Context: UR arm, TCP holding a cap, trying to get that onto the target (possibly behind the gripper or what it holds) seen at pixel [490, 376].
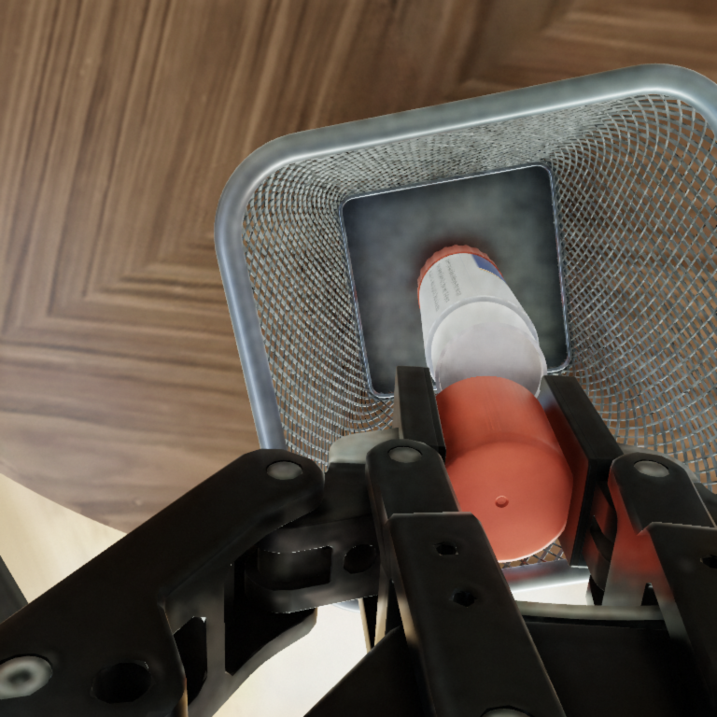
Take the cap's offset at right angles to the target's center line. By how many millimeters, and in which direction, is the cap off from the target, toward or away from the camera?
10 mm away from the camera
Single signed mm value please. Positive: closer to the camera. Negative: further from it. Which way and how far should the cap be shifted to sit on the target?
10
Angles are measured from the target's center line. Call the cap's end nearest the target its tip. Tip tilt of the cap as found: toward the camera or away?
As found, the tip is tilted 6° toward the camera.
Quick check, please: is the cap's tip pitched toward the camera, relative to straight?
Yes
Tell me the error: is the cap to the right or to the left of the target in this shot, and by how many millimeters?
To the left, 5 millimeters
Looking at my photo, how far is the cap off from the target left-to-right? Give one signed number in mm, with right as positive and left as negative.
-5 mm
